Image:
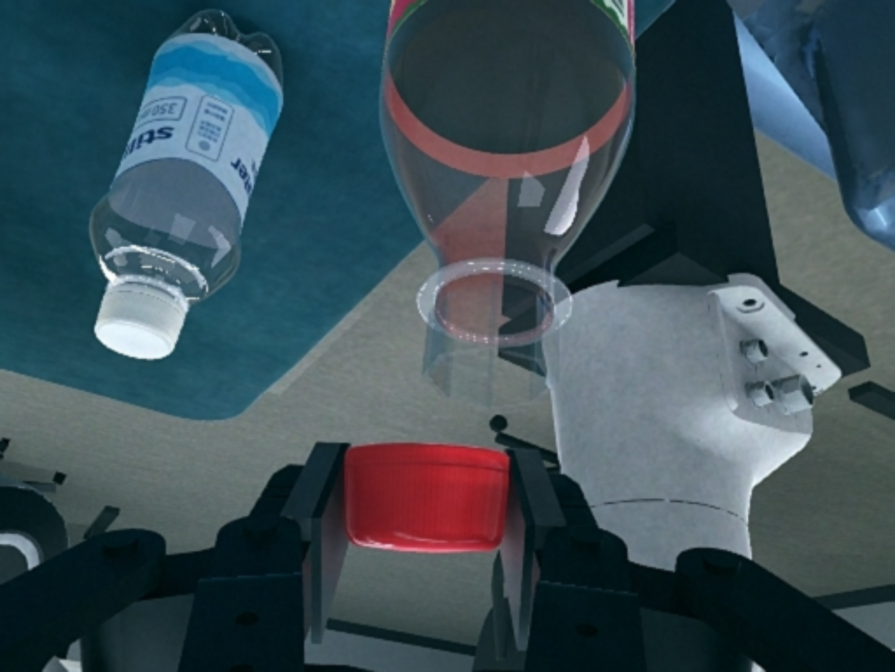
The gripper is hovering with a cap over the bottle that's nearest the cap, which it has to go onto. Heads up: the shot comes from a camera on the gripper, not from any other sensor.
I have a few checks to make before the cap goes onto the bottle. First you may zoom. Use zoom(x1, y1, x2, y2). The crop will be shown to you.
zoom(270, 272, 670, 672)
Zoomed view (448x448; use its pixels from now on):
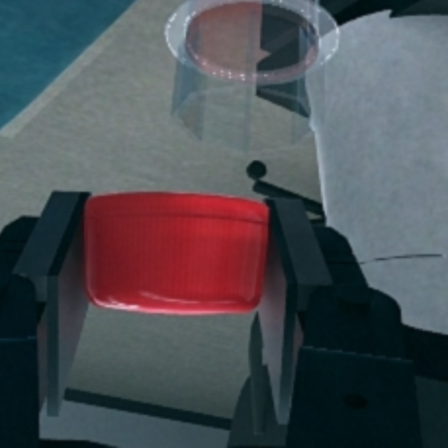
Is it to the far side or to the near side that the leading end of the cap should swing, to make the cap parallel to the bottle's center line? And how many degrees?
far side, 15.4°
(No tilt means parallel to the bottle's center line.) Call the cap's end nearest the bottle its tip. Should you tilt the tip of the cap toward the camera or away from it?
away
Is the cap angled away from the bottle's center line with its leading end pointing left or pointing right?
left
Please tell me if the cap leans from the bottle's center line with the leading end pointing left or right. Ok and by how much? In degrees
left, 2.8°
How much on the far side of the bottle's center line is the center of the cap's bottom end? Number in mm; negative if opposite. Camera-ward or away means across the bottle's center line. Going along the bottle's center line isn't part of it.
8.3
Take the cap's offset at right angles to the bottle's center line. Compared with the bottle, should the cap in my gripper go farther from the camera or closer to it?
It should go closer to the camera.
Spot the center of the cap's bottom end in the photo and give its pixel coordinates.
(177, 203)
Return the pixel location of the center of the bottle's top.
(247, 122)
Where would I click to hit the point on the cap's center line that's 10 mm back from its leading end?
(175, 262)
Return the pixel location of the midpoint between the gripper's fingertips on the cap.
(175, 259)
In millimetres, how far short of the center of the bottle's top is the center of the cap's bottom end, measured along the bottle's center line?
12.7 mm
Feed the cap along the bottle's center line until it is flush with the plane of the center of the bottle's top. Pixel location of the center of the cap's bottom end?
(183, 138)
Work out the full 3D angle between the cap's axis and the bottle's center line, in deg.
15.7°
